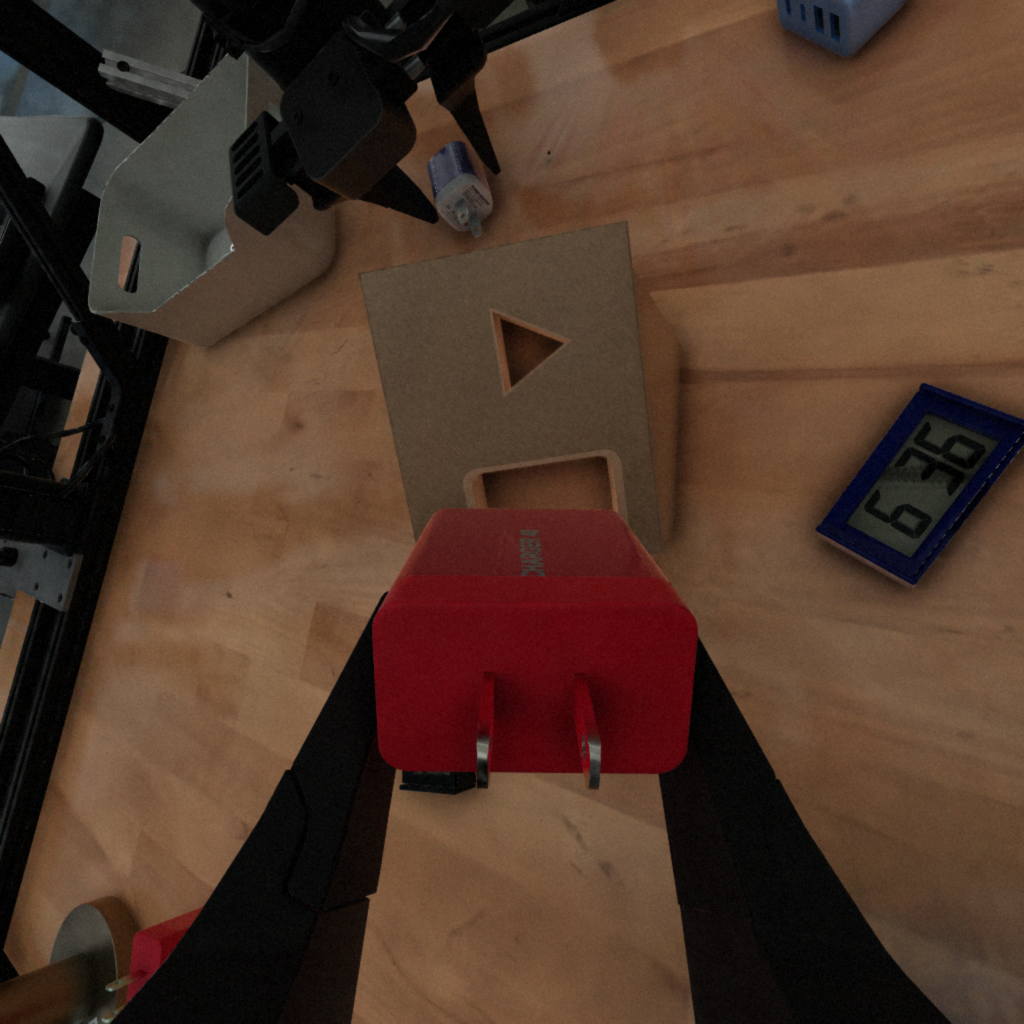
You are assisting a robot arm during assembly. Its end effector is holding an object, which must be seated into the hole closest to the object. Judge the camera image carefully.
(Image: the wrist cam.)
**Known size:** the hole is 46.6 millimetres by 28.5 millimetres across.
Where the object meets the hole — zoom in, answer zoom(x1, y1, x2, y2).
zoom(300, 270, 870, 840)
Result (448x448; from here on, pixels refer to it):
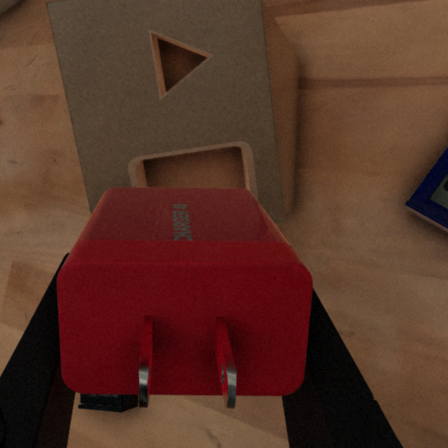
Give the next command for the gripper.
Tilt the object's back end 4.1° to the left, pivoting on its leading end. Roll it 9.9° anticlockwise, as seen from its back end. Move the object 4 mm to the right. Then push it straight in.
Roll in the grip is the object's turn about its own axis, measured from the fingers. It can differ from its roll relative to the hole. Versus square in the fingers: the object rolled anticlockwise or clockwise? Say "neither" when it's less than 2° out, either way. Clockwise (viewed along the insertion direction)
neither
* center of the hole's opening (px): (193, 186)
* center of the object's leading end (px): (177, 230)
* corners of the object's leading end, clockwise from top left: (101, 185), (255, 187), (250, 273), (103, 271)
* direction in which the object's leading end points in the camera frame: [0.00, -0.24, 0.97]
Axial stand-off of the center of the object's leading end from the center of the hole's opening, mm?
Hard to tell from nearly end-on: probably 40 to 60 mm. A look from the side would settle it.
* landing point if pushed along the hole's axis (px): (184, 185)
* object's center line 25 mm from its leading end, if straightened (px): (172, 264)
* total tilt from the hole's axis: 4.1°
